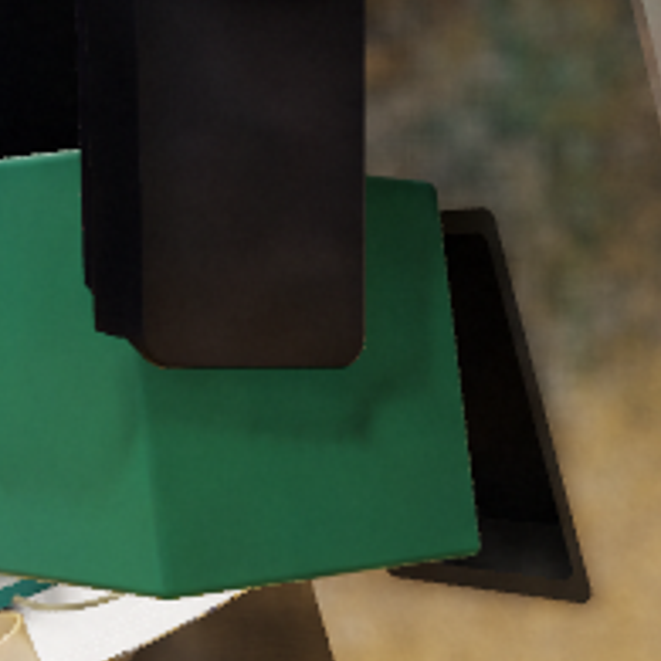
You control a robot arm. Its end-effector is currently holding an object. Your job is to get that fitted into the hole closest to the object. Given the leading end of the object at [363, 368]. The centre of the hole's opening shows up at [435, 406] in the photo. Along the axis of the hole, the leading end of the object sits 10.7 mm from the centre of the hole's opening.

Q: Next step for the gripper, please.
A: Tilt the object's rear end 12° toward the bottom of the picture and 7° away from the viewer, pivoting on its leading end. Move the object 5.3 mm toward the bottom of the picture and 3.5 mm away from the viewer. Then slide it straight in.
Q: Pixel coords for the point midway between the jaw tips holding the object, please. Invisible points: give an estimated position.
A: [112, 360]
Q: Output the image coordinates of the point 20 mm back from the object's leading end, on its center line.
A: [193, 362]
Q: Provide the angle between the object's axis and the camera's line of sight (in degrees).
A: 41
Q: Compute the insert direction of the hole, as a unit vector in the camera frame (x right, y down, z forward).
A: [0.68, -0.31, 0.67]
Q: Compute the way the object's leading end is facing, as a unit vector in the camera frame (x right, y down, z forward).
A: [0.65, -0.09, 0.76]
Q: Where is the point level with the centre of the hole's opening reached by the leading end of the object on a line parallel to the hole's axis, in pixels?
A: [443, 343]
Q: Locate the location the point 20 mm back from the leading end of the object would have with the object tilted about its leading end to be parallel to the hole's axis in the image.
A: [189, 423]
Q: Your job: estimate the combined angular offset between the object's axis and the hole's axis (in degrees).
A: 14
